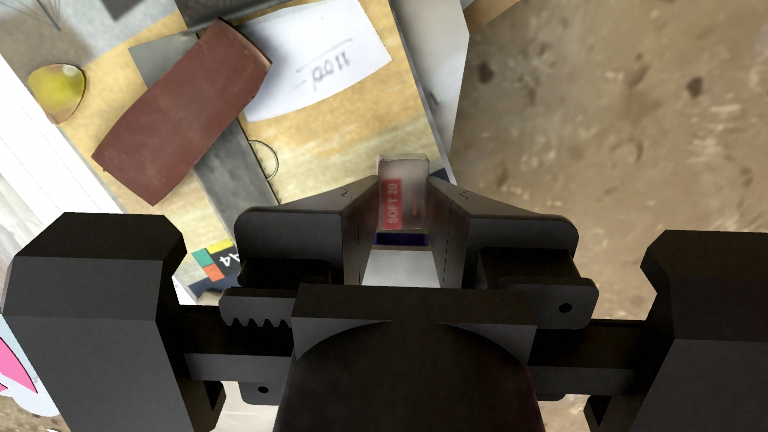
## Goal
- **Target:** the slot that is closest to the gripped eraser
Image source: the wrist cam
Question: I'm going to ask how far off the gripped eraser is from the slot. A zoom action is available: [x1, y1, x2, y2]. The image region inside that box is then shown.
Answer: [340, 140, 480, 280]
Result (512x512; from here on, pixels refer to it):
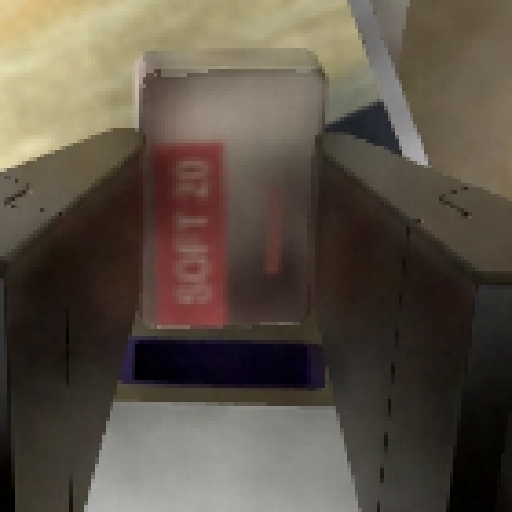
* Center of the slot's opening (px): (221, 363)
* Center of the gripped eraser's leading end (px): (221, 314)
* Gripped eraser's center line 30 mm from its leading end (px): (230, 72)
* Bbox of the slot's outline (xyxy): [131, 340, 312, 386]
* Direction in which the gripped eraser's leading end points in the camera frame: [-0.02, 0.90, 0.44]
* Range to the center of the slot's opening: 20.6 cm
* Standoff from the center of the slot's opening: 6.9 mm
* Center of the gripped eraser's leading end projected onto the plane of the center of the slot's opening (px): (219, 363)
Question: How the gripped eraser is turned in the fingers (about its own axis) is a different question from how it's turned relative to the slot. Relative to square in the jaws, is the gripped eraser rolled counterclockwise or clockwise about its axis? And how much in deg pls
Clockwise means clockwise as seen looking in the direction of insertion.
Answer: Counterclockwise, 7°
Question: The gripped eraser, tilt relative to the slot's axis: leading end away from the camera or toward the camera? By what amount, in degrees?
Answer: Toward, 5°
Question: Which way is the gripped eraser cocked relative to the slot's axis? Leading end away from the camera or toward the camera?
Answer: Toward
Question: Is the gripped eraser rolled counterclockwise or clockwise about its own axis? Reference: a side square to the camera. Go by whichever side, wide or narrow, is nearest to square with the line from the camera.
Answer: Counterclockwise
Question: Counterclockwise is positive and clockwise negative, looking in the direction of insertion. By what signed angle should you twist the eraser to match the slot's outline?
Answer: -7°
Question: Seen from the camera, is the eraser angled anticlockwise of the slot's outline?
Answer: Yes
